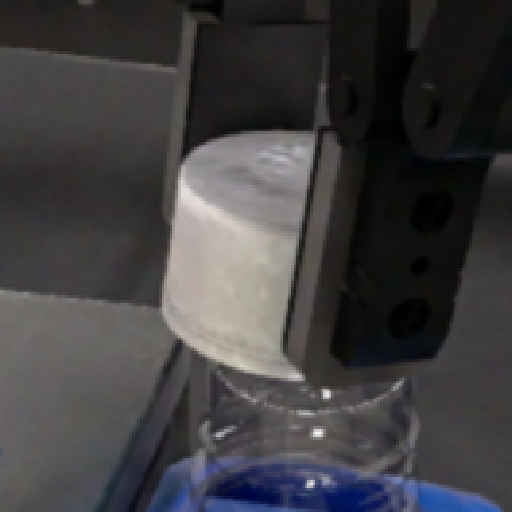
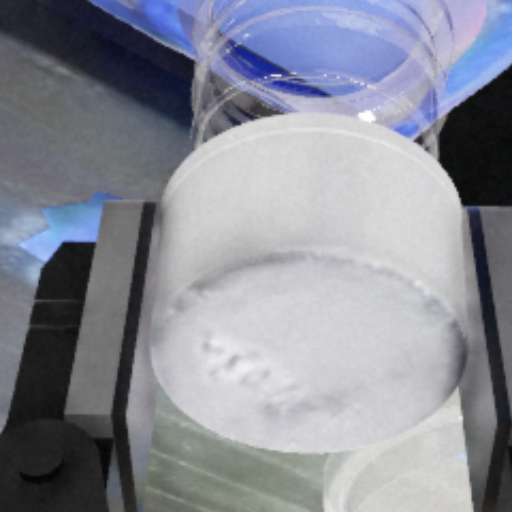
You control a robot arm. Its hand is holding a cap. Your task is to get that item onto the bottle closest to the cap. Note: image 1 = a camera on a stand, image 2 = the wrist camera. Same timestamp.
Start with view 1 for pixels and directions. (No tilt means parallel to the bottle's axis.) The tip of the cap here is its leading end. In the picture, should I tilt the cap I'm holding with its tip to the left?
No
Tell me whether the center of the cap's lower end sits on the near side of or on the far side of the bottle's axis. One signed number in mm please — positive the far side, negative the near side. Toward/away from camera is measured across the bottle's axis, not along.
-1.8
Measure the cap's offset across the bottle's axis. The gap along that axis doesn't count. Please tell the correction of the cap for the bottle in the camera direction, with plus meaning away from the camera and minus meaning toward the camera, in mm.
+1.8 mm
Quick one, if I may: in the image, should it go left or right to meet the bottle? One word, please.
right
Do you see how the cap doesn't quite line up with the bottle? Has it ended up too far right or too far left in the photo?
It's ended up too far left.
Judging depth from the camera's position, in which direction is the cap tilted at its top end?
Away from the camera's position
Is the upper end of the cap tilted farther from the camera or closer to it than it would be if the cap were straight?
farther
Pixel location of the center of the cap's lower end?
[291, 314]
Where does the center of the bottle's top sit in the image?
[311, 357]
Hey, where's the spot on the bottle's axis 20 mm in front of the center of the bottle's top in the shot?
[314, 246]
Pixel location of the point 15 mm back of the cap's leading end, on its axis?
[302, 228]
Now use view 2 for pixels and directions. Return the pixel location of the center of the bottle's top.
[312, 160]
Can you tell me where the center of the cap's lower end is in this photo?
[310, 228]
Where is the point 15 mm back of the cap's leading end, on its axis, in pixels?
[308, 311]
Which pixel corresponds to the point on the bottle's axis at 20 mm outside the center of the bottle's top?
[306, 276]
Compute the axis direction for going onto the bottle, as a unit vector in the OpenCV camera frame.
[0.04, -0.76, 0.65]
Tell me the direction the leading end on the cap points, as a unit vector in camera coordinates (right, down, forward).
[0.02, -0.69, 0.72]
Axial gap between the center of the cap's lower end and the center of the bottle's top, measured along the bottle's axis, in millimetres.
8.8 mm
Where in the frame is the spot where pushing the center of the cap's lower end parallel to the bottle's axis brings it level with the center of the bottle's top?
[313, 179]
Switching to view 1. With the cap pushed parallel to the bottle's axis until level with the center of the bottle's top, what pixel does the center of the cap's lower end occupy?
[290, 362]
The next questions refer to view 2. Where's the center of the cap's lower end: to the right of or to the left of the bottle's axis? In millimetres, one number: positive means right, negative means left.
+0.2
